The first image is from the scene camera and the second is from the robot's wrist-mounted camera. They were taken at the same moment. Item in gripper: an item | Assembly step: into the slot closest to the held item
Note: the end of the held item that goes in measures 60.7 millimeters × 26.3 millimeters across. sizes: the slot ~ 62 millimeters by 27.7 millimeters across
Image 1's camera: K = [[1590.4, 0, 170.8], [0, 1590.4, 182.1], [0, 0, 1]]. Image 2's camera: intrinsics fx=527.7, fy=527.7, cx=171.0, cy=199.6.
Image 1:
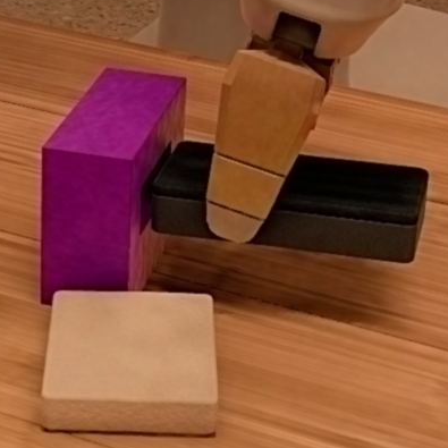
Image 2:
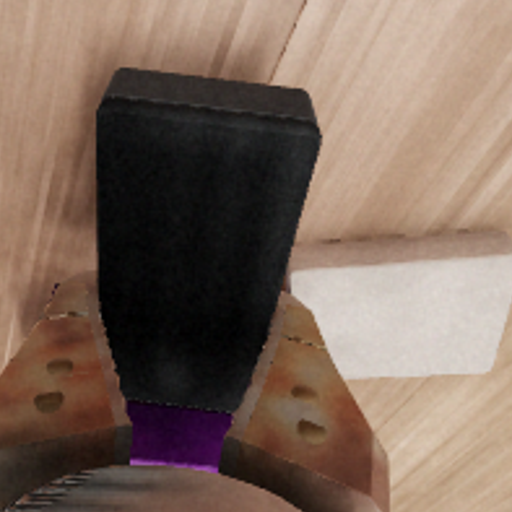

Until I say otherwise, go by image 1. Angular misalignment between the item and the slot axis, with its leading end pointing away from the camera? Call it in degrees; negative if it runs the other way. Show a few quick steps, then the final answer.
If it were straight, the item would be seen about 78° from end-on
It's seen about 78° from end-on
Its back end leans 78 - 78 = 0°
=> 0
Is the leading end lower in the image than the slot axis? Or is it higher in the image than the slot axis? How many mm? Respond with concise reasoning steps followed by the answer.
Leading end at [163, 184], slot at [156, 186]
Gap along the axis ≈ 4.6 mm
Pushed straight in, it lands at [155, 183]
Its miss has a component of 3.5 px up in the image
Scale that way ≈ 1.96 px/mm
Offset = 3.5 / 1.96 = 1.8 mm
=> higher, 1.8 mm
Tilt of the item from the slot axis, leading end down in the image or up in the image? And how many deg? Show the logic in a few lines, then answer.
Leading end at [163, 184]
50 mm back along its center line: [260, 196]
If it were straight, that would be at [260, 198]
The difference has a component of 2.0 px up in the image
At about 1.99 px/mm, that's 2.0 / 1.99 = 1.0 mm
Its back end leans asin(1.0 / 50) = 1° that way, so its leading end points down in the image
=> down, 1 degree
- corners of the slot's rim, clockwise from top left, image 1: [171, 139], [169, 186], [139, 237], [141, 187]
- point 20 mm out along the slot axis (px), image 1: [194, 192]
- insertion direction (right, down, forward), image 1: [-0.97, -0.14, 0.20]
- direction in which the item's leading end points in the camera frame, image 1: [-0.97, -0.12, 0.20]
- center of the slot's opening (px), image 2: [170, 379]
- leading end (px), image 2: [176, 379]
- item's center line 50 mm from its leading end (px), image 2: [187, 297]
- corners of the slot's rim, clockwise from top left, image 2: [104, 345], [240, 360], [243, 416], [92, 399]
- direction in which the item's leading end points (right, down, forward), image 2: [-0.08, 0.80, 0.60]
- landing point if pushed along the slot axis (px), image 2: [175, 385]
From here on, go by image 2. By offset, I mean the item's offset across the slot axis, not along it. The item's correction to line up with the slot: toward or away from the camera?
Away
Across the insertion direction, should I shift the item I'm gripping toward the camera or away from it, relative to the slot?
I should shift it away from the camera.
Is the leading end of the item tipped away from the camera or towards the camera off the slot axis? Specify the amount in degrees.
away, 1 degree
